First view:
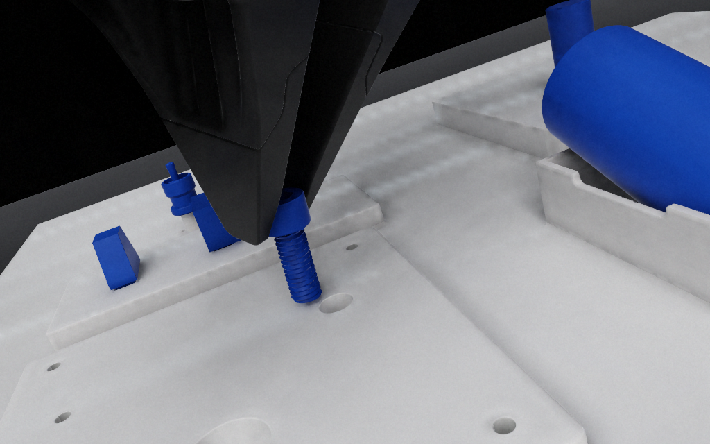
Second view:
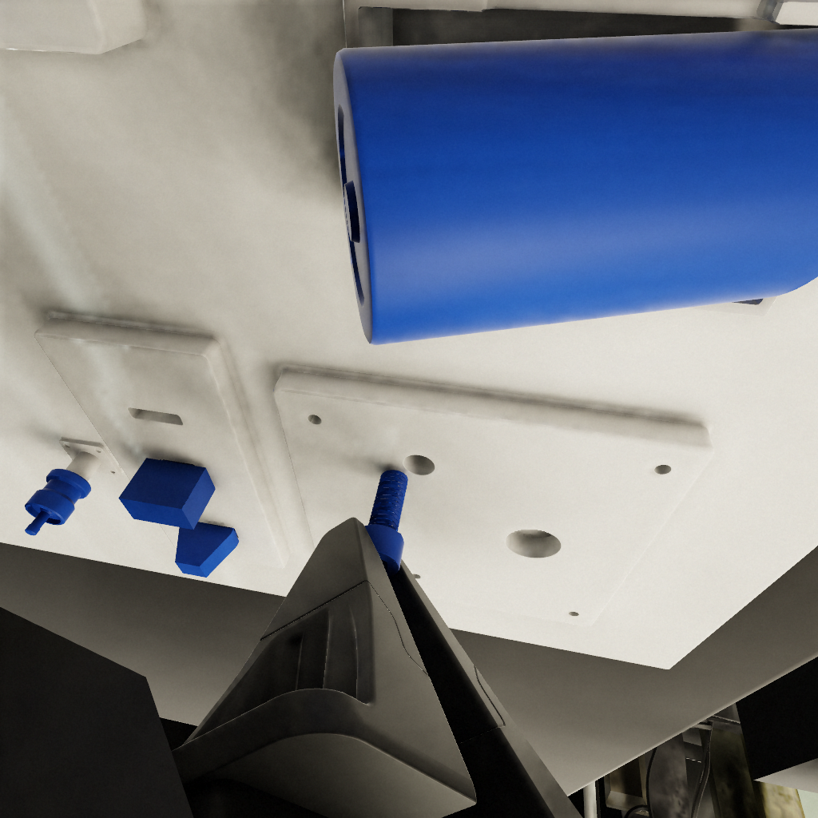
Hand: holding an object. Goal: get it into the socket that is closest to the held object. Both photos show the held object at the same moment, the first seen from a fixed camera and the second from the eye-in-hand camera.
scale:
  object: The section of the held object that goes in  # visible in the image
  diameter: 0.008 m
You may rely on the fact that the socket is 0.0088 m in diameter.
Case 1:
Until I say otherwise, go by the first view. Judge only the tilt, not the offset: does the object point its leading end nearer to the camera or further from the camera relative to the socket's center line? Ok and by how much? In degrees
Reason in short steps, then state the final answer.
If it were straight, the object would be seen about 64° from end-on
It's seen about 63° from end-on
Its back end leans 64 - 63 = 1° nearer to the camera, so its leading end points further from the camera
Final answer: further, 1°

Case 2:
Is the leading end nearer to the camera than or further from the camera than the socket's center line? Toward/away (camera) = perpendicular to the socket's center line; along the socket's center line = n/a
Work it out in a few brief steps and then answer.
The first view: leading end at [307, 295], socket at [335, 302]
The second view: leading end at [394, 478], socket at [418, 465]
Let g be the gap along the axis, d the offset away from the first view's camera, and s the offset to the right in the first view
s ≈ -6.3 mm
In the first view it looks 4.3 mm out along the axis: 0.88 g + 0.47 d + 0.01 s = 4.3
In the second view it looks -6.1 mm across the axis (right is positive): -1.0 d - 0.03 s = -6.1
Solving: g = 1.6 mm, d = 6.3 mm
Final answer: further

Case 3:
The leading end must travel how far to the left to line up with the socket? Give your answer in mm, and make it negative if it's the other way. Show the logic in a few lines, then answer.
Leading end at [307, 295], socket at [335, 302]
Gap along the axis ≈ 1.6 mm
Pushed straight in, it lands at [308, 300]
Its miss has a component of 24.4 px to the left
Scale that way ≈ 3.88 px/mm
Offset = 24.4 / 3.88 = 6.3 mm
Final answer: -6.3

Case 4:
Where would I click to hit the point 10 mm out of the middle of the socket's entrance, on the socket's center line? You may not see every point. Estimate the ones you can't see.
[323, 268]

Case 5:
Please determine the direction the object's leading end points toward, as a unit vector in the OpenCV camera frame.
[0.22, 0.90, 0.37]

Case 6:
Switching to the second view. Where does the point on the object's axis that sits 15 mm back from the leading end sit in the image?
[384, 521]

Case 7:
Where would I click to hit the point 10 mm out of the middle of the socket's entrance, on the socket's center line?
[412, 494]

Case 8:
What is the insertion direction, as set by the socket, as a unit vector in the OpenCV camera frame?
[0.18, -0.71, 0.68]

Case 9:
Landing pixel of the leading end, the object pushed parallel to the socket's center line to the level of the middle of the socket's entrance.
[395, 474]
